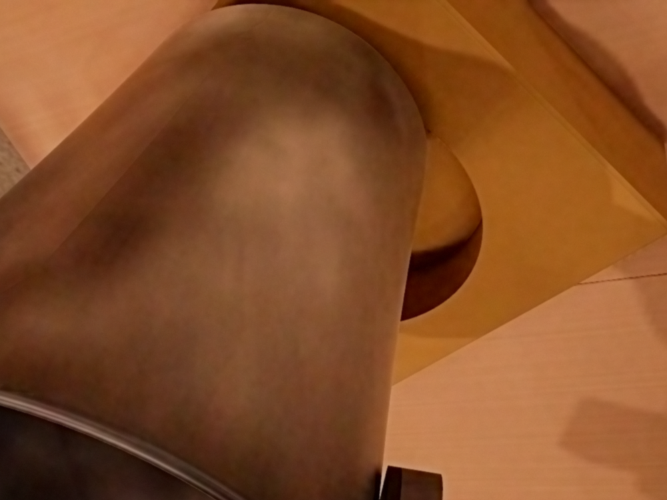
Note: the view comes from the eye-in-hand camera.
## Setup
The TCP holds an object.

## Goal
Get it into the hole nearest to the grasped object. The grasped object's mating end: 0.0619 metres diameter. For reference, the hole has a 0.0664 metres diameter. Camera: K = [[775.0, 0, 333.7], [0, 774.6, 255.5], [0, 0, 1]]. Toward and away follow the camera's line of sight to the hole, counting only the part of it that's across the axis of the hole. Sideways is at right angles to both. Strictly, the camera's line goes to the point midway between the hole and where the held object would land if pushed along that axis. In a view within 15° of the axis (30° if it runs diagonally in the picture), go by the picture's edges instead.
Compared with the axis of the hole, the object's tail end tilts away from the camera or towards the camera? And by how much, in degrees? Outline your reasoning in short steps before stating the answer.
If it were straight, the object would be seen about 37° from end-on
It's seen about 37° from end-on
Its tail end leans 37 - 37 = 0°
Answer: 0 deg
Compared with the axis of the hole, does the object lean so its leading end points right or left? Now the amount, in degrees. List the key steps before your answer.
Leading end at (283,140)
50 mm back along its center line: (195,310)
If it were straight, that would be at (191,306)
The difference has a component of 4.4 px right
At about 6.34 px/mm, that's 4.4 / 6.34 = 0.7 mm
Its tail end leans asin(0.7 / 50) = 1° that way, so its leading end points left
Answer: Left, 1 deg
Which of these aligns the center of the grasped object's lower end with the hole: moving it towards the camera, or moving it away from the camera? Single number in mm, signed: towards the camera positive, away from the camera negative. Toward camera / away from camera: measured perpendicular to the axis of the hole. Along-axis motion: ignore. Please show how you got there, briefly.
Leading end at (283,140), hole at (335,221)
Gap along the axis ≈ 4.5 mm
Pushed straight in, it lands at (289,128)
Its miss has a component of 64.2 px towards the camera
Scale that way ≈ 3.61 px/mm
Offset = 64.2 / 3.61 = 17.8 mm
Answer: -17.8
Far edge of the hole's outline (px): (289,308)
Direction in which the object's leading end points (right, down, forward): [0.23, -0.65, 0.72]
